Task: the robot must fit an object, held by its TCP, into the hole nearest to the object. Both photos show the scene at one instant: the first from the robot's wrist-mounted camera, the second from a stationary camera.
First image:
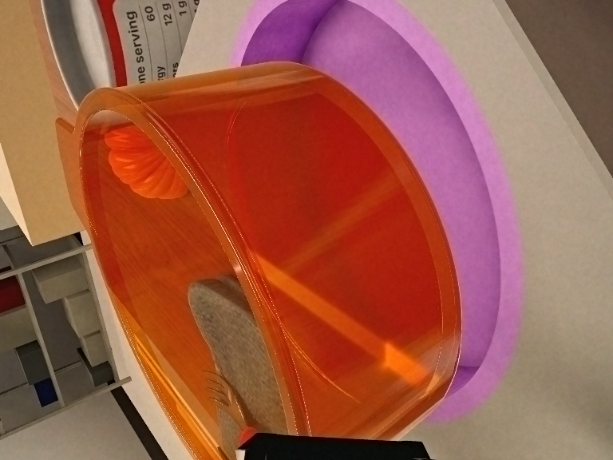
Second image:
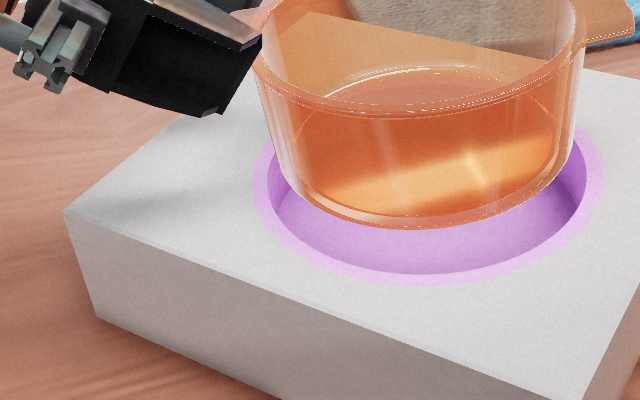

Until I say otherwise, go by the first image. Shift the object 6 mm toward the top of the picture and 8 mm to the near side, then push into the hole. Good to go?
Yes. It's already straight, so go ahead.
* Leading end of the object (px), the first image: [324, 247]
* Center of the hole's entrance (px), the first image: [336, 211]
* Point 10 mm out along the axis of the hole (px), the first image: [296, 226]
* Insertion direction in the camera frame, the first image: [0.82, -0.31, 0.48]
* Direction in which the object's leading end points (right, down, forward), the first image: [0.80, -0.34, 0.49]
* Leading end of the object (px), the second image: [422, 141]
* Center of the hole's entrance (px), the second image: [423, 166]
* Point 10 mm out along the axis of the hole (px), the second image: [422, 136]
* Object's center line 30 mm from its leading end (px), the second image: [415, 47]
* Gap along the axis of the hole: 2 mm
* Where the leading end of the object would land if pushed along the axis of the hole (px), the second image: [422, 146]
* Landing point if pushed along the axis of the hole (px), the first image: [329, 244]
